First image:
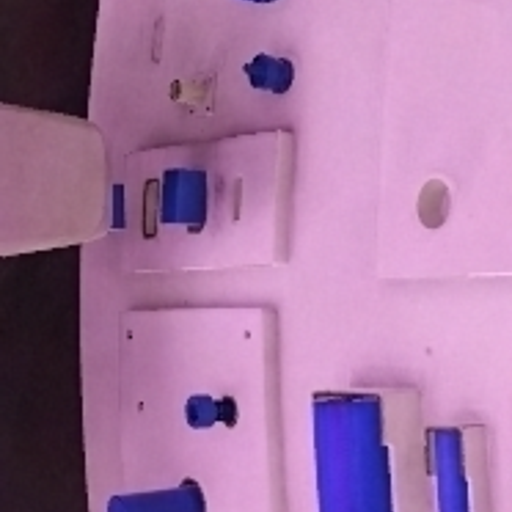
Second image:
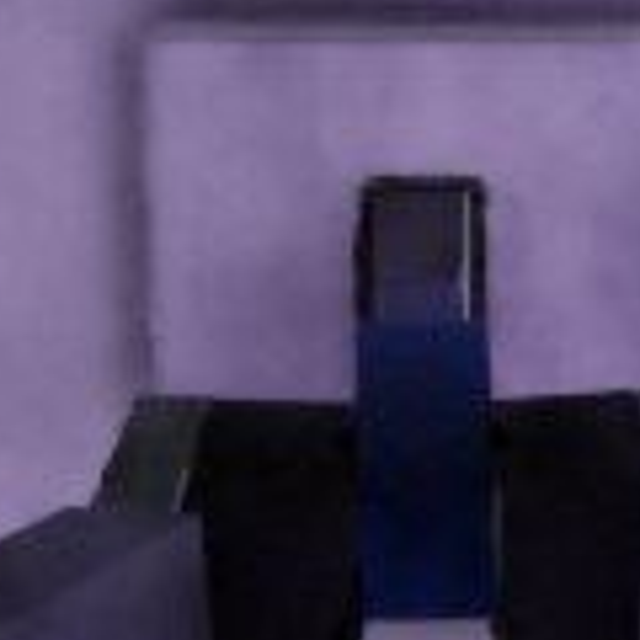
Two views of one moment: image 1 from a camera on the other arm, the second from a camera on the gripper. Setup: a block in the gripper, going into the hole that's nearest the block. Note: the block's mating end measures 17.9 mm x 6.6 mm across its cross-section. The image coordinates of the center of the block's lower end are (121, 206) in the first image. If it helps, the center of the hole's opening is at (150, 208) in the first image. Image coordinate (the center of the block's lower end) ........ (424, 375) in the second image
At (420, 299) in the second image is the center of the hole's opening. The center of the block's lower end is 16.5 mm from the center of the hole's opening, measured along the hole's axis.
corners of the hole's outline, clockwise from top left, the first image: (146, 183), (157, 182), (155, 233), (144, 234)
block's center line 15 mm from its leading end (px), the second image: (428, 476)
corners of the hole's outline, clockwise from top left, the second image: (371, 192), (471, 192), (467, 398), (371, 399)
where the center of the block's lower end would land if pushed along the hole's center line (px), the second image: (418, 303)
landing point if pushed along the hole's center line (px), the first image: (150, 209)

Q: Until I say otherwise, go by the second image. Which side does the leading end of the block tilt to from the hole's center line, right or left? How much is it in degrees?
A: right, 1°

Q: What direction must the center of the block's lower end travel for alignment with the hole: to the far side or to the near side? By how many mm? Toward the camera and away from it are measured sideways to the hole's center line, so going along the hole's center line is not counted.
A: 0 mm

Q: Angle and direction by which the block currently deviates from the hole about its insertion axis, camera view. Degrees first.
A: 3° counterclockwise

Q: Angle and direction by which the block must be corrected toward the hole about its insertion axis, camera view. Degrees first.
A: 3° clockwise

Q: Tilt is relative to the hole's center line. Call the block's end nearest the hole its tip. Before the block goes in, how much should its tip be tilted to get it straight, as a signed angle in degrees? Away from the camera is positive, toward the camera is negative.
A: +5°

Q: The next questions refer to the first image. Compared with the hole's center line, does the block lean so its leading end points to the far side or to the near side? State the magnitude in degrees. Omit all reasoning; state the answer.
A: 0°
